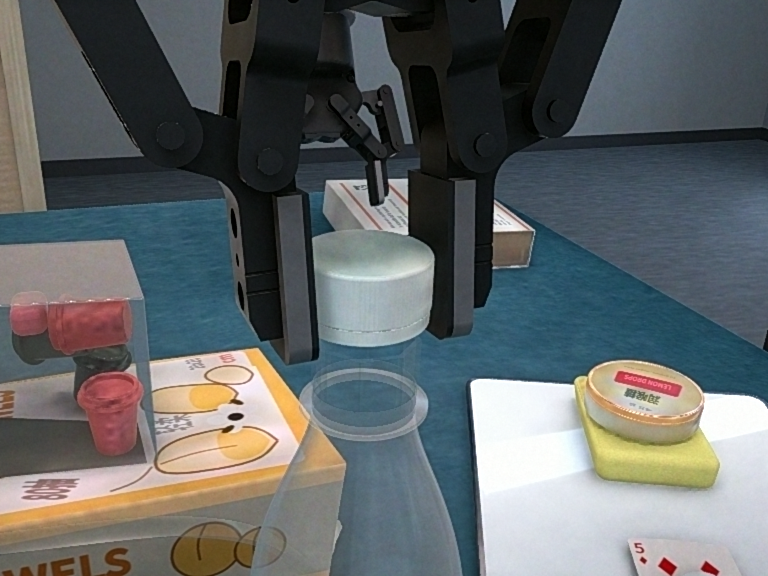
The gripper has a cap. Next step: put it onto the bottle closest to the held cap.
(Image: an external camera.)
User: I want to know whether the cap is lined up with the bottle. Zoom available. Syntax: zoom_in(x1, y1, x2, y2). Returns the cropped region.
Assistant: zoom_in(260, 220, 460, 420)
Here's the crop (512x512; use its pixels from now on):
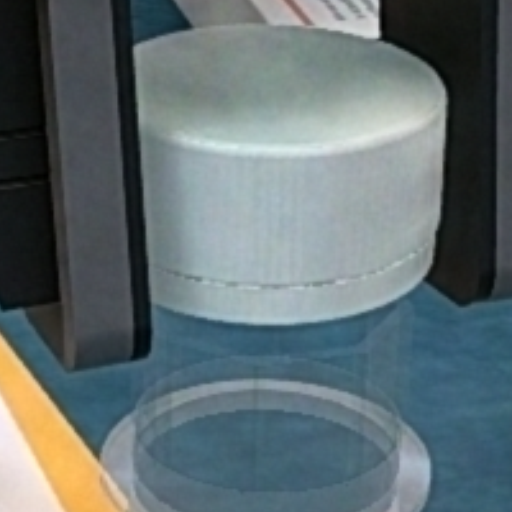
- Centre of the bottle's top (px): [271, 297]
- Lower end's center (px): [266, 247]
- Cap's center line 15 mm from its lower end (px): [269, 95]
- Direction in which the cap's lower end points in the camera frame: [-0.03, 0.92, 0.40]
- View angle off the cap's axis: 64°
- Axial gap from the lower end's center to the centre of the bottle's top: 3.7 mm
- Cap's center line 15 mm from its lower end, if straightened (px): [271, 94]
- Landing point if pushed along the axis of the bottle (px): [265, 283]

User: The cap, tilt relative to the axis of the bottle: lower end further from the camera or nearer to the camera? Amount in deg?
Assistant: Further, 1°

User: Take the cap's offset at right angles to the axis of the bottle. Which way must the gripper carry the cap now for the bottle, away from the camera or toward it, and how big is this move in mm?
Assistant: Toward the camera, 2.9 mm.

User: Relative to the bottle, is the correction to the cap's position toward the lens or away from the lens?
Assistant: Toward the lens
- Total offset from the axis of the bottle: 2.9 mm
